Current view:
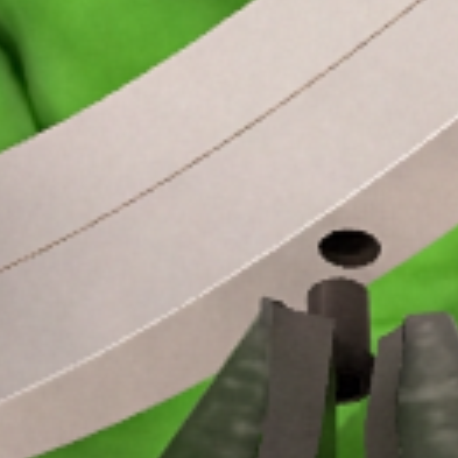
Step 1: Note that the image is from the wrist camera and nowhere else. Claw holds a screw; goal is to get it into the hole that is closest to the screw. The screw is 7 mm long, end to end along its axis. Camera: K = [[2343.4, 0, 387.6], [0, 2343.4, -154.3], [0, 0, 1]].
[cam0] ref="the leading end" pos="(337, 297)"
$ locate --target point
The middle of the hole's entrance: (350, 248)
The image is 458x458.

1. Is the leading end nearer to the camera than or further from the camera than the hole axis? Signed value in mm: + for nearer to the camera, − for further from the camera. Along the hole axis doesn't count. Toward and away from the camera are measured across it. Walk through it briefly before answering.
Leading end at (337, 297), hole at (350, 248)
Gap along the axis ≈ 9.1 mm
Pushed straight in, it lands at (342, 188)
Its miss has a component of 59.5 px nearer to the camera
Scale that way ≈ 9.02 px/mm
Offset = 59.5 / 9.02 = 6.6 mm
So: 6.6
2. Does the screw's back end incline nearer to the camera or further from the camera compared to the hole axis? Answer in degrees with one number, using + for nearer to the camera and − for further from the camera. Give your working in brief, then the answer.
If it were straight, the screw would be seen about 53° from end-on
It's seen about 53° from end-on
Its back end leans 53 - 53 = 0°
So: 0
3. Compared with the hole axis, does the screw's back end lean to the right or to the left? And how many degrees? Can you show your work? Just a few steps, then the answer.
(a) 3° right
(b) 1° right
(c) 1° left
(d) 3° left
Leading end at (337, 297)
10 mm back along its center line: (341, 425)
If it were straight, that would be at (331, 426)
The difference has a component of 9.8 px to the right
At about 15.9 px/mm, that's 9.8 / 15.9 = 0.6 mm
Its back end leans asin(0.6 / 10) = 3° that way, so its leading end points to the left
So: a
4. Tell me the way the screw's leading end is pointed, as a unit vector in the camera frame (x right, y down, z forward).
[-0.04, -0.66, 0.75]
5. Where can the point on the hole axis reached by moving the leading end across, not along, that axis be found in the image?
(345, 356)
